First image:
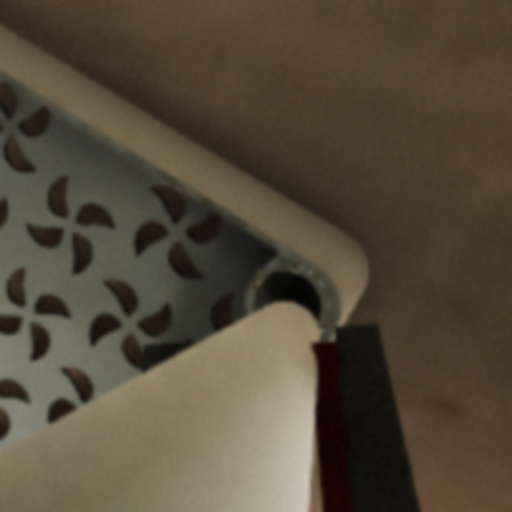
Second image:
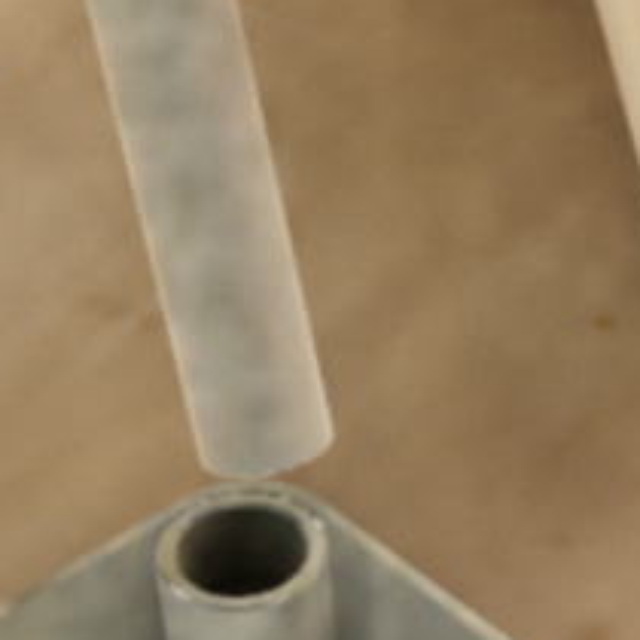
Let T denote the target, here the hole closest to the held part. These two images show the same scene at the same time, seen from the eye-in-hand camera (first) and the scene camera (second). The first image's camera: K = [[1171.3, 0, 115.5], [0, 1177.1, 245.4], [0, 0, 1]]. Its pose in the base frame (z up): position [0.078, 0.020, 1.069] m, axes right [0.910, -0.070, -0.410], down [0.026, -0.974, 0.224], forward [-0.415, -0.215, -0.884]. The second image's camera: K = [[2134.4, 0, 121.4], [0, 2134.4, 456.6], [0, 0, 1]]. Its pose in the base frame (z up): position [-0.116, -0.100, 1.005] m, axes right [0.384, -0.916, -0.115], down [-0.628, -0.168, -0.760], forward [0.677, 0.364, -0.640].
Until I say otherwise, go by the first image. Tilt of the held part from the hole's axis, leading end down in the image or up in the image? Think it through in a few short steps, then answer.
Leading end at (284, 336)
50 mm back along its center line: (271, 355)
If it were straight, that would be at (181, 443)
The difference has a component of 92.7 px up in the image
At about 7.0 px/mm, that's 92.7 / 7.0 = 13.2 mm
Its back end leans asin(13.2 / 50) = 15° that way, so its leading end points down in the image
So: Down
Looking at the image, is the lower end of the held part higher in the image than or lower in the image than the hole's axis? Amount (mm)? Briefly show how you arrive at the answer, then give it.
Leading end at (284, 336), hole at (286, 305)
Gap along the axis ≈ 10.4 mm
Pushed straight in, it lands at (300, 319)
Its miss has a component of 12.5 px down in the image
Scale that way ≈ 5.26 px/mm
Offset = 12.5 / 5.26 = 2.4 mm
So: Lower, 2.4 mm
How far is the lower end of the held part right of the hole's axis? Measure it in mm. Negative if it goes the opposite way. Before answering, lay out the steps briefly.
Leading end at (284, 336), hole at (286, 305)
Gap along the axis ≈ 10.4 mm
Pushed straight in, it lands at (300, 319)
Its miss has a component of 14.6 px right
Scale that way ≈ 5.37 px/mm
Offset = 14.6 / 5.37 = 2.7 mm
So: 2.7
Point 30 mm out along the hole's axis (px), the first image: (234, 355)
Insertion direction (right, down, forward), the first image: [0.41, -0.22, 0.88]
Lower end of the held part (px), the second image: (268, 451)
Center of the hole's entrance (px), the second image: (240, 548)
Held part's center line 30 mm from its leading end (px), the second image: (193, 134)
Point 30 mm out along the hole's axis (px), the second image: (212, 288)
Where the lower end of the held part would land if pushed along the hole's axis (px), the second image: (276, 535)
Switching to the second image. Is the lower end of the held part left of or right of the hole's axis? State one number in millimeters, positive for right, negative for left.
3.4
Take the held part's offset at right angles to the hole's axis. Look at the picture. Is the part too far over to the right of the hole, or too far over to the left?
right
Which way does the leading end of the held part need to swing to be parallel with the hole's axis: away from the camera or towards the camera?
Away
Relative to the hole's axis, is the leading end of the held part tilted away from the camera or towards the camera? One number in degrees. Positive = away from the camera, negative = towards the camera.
-19
